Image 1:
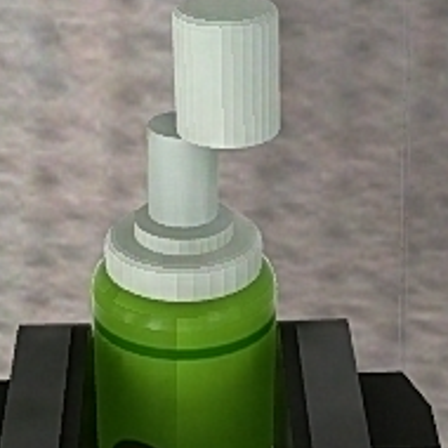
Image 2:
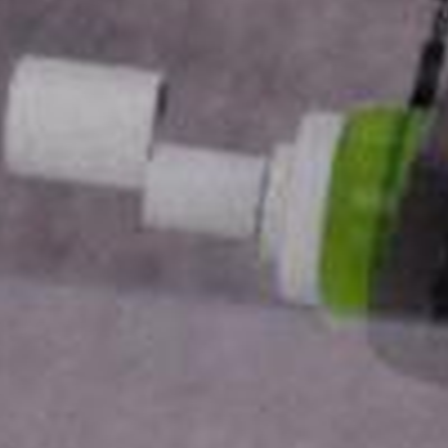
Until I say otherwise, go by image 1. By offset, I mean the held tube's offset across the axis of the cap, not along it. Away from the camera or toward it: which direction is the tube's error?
Away from the camera.
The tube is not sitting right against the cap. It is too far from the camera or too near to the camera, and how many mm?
Too far from the camera, by 1.6 mm.
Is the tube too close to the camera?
No.
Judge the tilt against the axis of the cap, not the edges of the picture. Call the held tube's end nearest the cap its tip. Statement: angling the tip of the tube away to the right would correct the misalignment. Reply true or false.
false
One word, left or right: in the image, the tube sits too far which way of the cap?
left
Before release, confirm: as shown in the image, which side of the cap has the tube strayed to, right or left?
Left
